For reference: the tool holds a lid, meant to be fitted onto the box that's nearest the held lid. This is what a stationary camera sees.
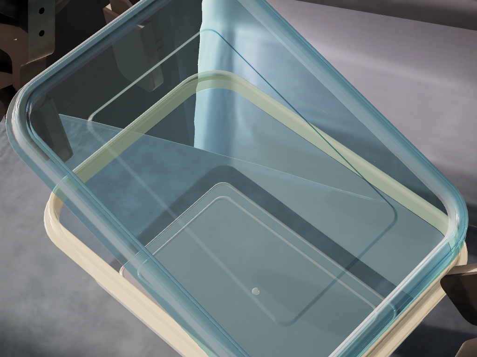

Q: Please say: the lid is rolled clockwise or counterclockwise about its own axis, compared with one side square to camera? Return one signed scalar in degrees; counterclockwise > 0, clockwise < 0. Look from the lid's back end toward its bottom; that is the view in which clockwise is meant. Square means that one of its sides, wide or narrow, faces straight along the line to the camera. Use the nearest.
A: -17.1
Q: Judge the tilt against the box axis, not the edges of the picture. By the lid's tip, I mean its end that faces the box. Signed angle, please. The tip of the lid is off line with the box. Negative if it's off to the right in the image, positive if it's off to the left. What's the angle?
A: 14.9°
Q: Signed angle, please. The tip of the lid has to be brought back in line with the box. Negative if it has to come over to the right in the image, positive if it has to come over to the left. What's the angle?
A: -14.9°
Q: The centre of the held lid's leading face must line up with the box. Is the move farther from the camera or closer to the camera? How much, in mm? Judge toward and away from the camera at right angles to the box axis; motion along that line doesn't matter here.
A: 0.7 mm farther
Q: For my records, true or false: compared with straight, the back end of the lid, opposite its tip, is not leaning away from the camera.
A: True
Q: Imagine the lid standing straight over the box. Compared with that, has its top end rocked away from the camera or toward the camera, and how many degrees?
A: Toward the camera, 14.8 degrees.
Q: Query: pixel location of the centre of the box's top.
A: (249, 220)
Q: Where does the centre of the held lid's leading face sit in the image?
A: (242, 173)
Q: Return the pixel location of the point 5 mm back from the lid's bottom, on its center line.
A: (246, 168)
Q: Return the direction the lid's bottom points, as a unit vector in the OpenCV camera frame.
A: [-0.22, 0.38, 0.90]
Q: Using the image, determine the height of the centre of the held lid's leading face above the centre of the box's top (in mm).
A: 31.0
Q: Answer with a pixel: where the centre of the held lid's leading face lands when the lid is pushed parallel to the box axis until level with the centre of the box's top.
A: (247, 222)
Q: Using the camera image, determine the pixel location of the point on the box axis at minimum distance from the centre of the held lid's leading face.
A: (244, 172)
